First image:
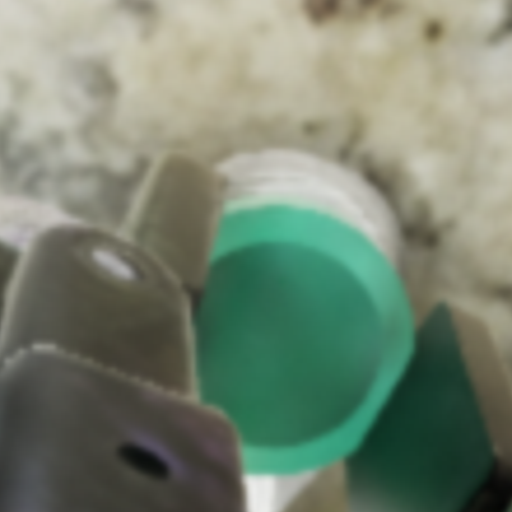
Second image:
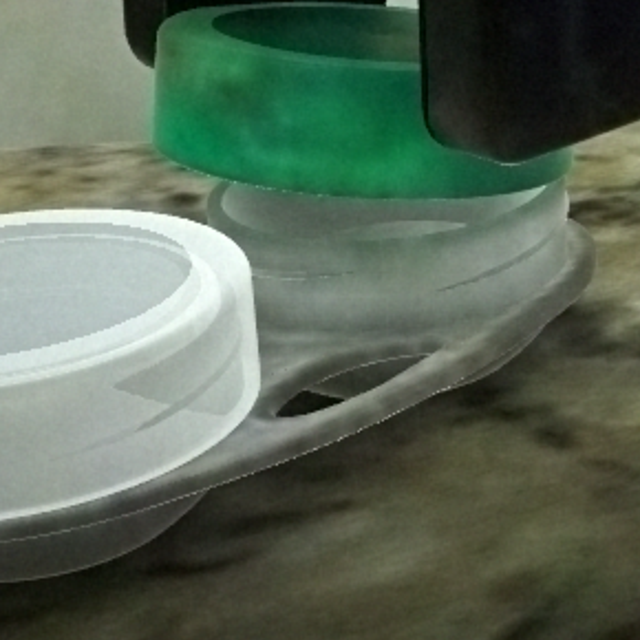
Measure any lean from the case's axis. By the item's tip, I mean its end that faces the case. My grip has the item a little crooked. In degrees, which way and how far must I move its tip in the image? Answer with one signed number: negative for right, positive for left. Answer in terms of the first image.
-5.2°
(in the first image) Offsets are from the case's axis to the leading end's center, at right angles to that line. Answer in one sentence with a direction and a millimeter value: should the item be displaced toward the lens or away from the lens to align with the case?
It should be displaced 2 mm toward the lens.
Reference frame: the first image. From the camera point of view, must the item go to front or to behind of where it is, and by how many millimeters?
To front, 2 mm
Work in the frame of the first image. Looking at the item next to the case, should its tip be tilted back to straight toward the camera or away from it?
Its tip should be tilted back toward the camera.
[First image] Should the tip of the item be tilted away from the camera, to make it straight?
No
